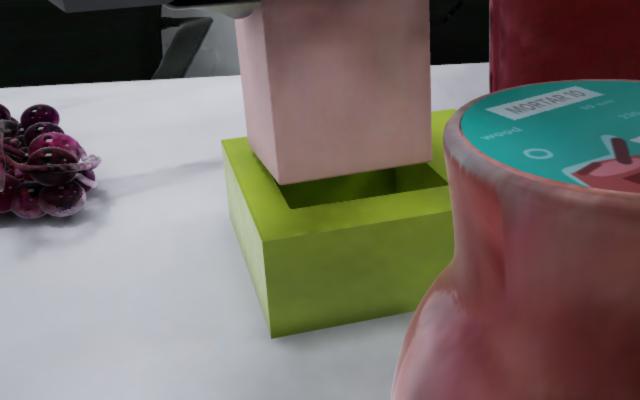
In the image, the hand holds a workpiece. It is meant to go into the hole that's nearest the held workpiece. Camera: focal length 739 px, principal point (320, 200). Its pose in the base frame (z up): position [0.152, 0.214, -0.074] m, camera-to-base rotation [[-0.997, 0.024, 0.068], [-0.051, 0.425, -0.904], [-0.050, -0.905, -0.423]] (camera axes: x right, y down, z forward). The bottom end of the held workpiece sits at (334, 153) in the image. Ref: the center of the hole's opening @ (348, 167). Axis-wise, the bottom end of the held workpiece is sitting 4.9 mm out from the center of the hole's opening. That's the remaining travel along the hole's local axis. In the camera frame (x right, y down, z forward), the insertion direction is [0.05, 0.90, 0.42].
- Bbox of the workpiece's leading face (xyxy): [248, 126, 433, 186]
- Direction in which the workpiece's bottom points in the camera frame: [0.07, 0.93, 0.35]
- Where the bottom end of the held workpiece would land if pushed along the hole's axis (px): (335, 164)
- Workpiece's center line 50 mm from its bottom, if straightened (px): (329, 29)
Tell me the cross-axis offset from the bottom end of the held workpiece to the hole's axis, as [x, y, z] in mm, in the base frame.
[-5.4, 3.6, 0.0]
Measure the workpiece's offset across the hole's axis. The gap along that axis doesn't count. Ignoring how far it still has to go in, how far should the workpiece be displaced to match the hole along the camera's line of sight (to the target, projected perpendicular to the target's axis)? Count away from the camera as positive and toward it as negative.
-3.8 mm
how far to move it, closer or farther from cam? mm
closer, 3.8 mm
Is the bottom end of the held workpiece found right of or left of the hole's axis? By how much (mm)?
Left, 5.2 mm
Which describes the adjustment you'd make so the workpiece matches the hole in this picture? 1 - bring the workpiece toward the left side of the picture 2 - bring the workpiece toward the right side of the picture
2
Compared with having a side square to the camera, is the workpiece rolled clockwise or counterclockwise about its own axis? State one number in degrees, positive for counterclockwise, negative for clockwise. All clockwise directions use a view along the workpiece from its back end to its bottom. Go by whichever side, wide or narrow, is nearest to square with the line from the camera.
+16
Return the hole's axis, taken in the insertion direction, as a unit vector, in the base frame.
[0.00, 0.00, -1.00]
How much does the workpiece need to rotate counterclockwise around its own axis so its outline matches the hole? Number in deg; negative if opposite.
-2
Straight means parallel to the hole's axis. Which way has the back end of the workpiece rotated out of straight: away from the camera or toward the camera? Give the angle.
Away from the camera, 4°
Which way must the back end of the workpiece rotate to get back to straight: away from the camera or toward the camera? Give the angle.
Toward the camera, 4°
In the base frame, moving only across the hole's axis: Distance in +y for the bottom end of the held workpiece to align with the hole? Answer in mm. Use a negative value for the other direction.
+3.6
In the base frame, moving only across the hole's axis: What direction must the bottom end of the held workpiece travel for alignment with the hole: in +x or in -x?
-x
